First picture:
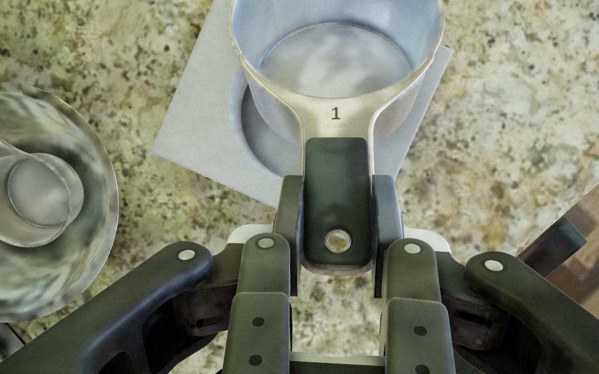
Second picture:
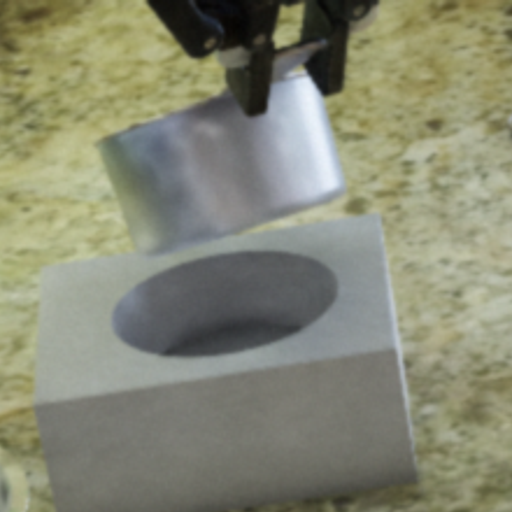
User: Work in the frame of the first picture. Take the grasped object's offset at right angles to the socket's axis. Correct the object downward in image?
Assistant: Yes

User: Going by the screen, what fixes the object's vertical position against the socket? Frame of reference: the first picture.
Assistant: Bring it lower

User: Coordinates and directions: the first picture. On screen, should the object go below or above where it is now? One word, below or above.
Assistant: below

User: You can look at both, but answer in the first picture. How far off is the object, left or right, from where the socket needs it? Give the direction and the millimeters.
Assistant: 15.8 mm right

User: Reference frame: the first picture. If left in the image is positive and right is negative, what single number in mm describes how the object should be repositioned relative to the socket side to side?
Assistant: +15.8 mm

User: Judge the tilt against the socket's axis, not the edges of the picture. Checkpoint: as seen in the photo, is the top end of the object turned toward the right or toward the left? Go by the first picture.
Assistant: right

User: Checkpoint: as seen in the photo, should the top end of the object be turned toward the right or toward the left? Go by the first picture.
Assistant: left

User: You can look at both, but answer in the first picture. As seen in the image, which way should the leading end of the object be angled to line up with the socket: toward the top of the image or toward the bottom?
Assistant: top
